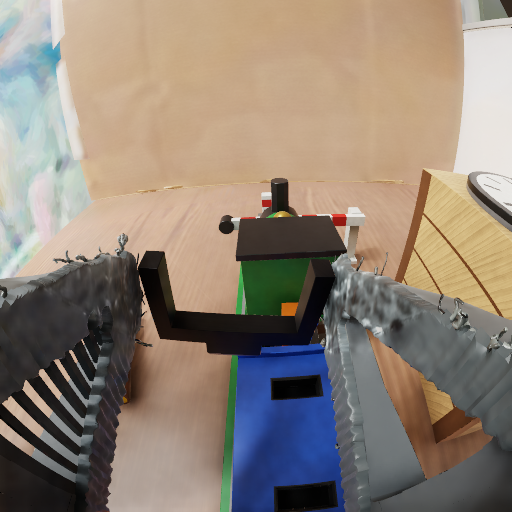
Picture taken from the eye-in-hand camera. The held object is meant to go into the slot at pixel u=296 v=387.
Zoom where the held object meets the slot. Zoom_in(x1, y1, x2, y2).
zoom_in(130, 250, 360, 480)
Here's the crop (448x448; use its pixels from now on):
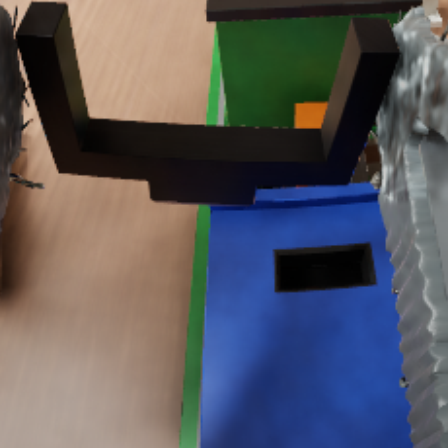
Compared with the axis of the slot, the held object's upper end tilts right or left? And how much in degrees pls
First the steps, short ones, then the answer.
Bottom at [202, 192]
30 mm back along its center line: [205, 90]
If it were straight, that would be at [179, 84]
The difference has a component of 26.6 px right
At about 6.34 px/mm, that's 26.6 / 6.34 = 4.2 mm
Its upper end leans asin(4.2 / 30) = 8° that way, so its bottom points left
Answer: 8° right
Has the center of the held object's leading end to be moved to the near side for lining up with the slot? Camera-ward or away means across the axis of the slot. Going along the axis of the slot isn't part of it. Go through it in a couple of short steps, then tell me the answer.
Bottom at [202, 192], slot at [324, 267]
Gap along the axis ≈ 29.1 mm
Pushed straight in, it lands at [217, 256]
Its miss has a component of 17.4 px to the far side
Scale that way ≈ 3.6 px/mm
Offset = 17.4 / 3.6 = 4.8 mm
Answer: yes
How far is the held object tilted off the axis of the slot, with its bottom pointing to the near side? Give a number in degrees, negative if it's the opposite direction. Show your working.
Bottom at [202, 192]
30 mm back along its center line: [205, 90]
If it were straight, that would be at [179, 84]
The difference has a component of 5.9 px to the near side
At about 4.45 px/mm, that's 5.9 / 4.45 = 1.3 mm
Its upper end leans asin(1.3 / 30) = 2° that way, so its bottom points to the far side
Answer: -2
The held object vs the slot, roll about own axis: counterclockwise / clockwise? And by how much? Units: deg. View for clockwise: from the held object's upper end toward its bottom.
1° counterclockwise
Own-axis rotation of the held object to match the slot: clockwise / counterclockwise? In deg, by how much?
1° clockwise
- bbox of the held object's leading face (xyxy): [152, 174, 251, 209]
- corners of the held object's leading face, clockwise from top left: [155, 174], [250, 178], [251, 209], [152, 204]
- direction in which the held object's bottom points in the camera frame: [-0.08, 0.79, 0.61]
